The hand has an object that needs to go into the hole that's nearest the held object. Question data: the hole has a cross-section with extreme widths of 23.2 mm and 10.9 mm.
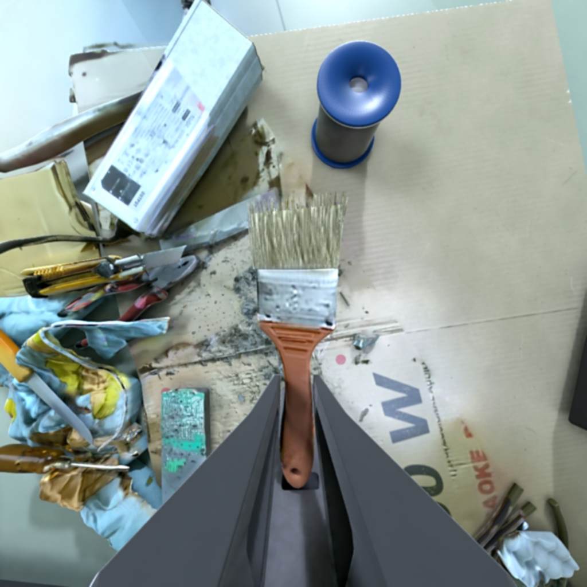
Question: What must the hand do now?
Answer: Tilt the object's rear end 10 degrees away from the viewer, pivoting on its leading end. Twist it 13 degrees anticlockwise, as seen from its rear end. Move the object 2.0 mm to the right and 5.2 mm away from the viewer. Then slide it straight in.

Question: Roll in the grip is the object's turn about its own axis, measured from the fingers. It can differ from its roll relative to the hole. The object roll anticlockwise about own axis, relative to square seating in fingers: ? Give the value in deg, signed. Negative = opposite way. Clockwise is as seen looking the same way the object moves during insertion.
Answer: -12

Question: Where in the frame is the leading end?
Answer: [297, 482]

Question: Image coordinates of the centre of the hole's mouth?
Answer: [300, 480]

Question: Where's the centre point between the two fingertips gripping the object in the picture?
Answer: [296, 383]

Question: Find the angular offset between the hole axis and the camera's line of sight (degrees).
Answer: 45

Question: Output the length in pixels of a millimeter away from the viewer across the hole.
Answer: 1.6

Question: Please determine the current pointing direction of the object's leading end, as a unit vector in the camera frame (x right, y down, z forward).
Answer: [0.01, 0.98, 0.17]

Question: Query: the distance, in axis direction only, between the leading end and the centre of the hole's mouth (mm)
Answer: 4.5

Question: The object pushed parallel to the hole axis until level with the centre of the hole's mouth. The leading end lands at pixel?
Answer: [297, 489]

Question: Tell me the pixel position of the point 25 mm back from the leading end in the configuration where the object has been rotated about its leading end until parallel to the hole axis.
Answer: [296, 439]
